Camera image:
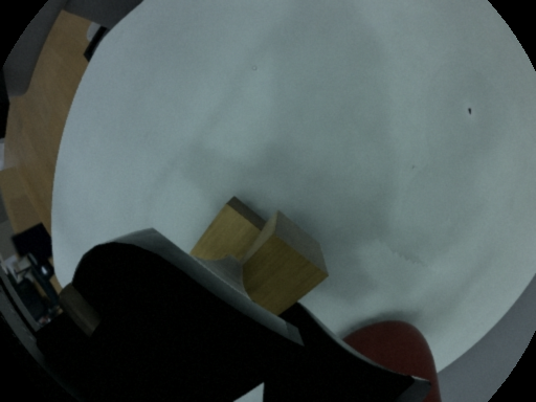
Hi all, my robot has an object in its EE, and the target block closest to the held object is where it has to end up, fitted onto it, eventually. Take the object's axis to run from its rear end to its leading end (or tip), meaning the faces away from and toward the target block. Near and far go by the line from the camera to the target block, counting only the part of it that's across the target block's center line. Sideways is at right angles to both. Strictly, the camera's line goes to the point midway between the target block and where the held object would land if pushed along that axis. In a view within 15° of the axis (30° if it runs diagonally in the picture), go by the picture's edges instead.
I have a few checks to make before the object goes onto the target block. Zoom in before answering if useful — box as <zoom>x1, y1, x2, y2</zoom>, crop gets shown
<zoom>100, 70, 430, 400</zoom>
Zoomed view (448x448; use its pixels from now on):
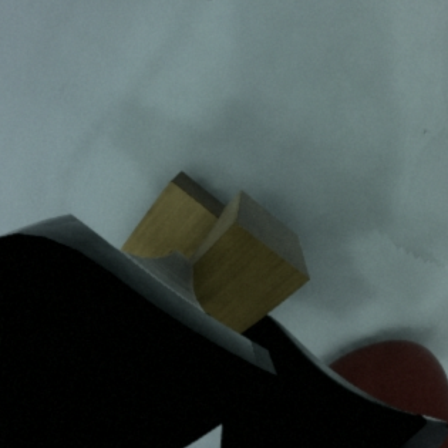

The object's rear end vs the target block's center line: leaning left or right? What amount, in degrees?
right, 1°

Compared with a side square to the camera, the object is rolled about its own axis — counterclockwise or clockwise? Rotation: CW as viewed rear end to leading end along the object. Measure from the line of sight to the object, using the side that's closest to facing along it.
clockwise

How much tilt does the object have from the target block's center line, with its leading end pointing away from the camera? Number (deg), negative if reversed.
+1

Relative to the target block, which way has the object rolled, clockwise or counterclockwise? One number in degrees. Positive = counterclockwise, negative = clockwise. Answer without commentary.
0

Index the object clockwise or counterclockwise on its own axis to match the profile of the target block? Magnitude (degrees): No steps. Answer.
0°

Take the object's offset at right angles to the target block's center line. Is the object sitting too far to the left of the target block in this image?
No

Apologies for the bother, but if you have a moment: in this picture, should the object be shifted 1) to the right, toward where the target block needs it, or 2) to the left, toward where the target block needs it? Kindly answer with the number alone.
2

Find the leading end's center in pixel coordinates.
(221, 263)

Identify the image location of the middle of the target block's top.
(159, 250)

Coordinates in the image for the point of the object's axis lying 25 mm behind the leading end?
(212, 304)

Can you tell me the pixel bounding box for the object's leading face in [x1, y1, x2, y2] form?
[155, 189, 299, 317]

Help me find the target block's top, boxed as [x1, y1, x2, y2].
[106, 179, 229, 303]

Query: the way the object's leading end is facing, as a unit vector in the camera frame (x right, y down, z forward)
[0.10, -0.27, 0.96]

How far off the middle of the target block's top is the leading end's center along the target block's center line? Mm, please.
0.9 mm

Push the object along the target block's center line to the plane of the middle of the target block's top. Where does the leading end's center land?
(222, 262)
